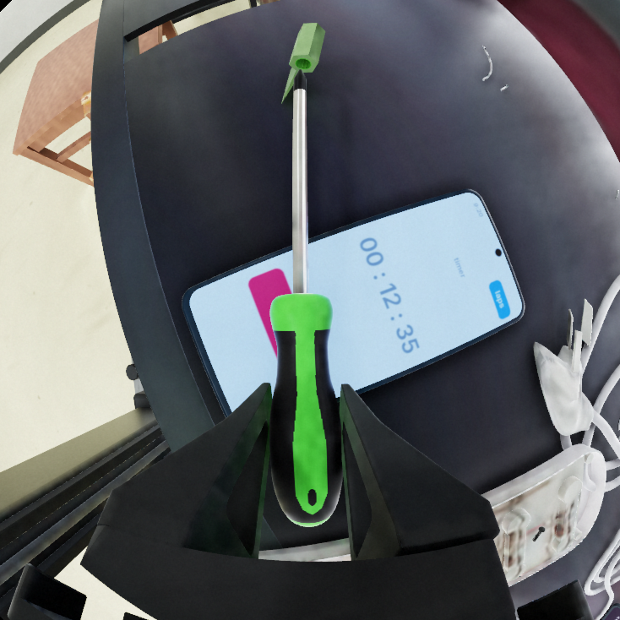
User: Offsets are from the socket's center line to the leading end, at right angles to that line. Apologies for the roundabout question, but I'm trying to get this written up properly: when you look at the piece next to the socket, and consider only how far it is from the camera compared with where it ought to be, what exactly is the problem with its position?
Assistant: It's too close to the camera
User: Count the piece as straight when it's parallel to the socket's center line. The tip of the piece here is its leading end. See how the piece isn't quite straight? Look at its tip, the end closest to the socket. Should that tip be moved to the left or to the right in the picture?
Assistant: Right
